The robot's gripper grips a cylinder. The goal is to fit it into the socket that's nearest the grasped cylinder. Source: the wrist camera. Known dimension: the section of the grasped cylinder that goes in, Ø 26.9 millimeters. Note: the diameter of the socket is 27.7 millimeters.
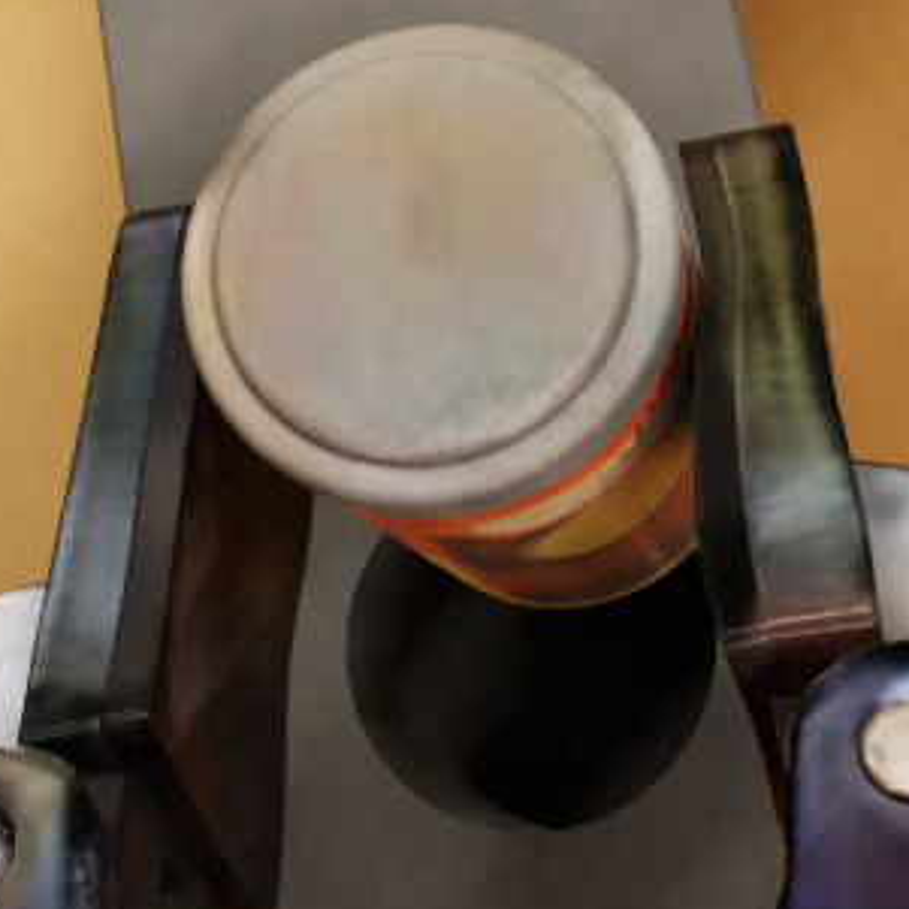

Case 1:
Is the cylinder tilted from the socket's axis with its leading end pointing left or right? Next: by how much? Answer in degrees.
Right, 1°
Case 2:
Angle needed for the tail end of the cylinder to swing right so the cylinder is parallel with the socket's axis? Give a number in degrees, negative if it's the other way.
1
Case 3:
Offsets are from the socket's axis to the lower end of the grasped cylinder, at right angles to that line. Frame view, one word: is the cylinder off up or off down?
up
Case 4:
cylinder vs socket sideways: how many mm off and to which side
2.8 mm, right
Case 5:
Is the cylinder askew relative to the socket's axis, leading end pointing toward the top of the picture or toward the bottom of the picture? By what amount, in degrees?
Down, 1°
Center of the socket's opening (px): x=530, y=638
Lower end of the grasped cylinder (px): x=565, y=428
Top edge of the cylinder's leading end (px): x=566, y=254
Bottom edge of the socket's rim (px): x=527, y=835
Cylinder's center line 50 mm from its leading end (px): x=422, y=250
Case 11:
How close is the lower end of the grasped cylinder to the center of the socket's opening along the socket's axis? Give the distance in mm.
Hard to tell from nearly end-on: roughly 0 to 6 mm. A side view would settle it.
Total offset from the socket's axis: 15.4 mm
